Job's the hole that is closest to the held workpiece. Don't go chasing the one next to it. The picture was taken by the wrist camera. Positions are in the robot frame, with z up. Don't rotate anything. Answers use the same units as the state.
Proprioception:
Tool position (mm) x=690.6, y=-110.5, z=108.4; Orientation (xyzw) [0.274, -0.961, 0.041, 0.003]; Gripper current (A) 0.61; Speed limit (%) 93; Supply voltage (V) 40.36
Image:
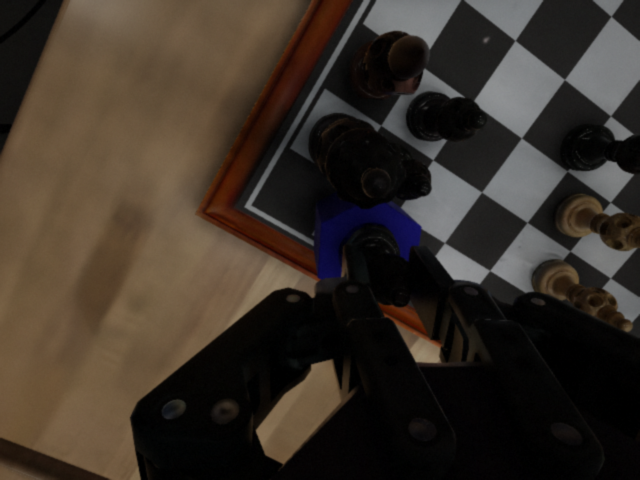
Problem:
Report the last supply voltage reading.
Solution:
40.36 V
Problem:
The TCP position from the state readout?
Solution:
x=690.6, y=-110.5, z=108.4
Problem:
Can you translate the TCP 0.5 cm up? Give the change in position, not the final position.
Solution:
x=0.0, y=0.0, z=5.0
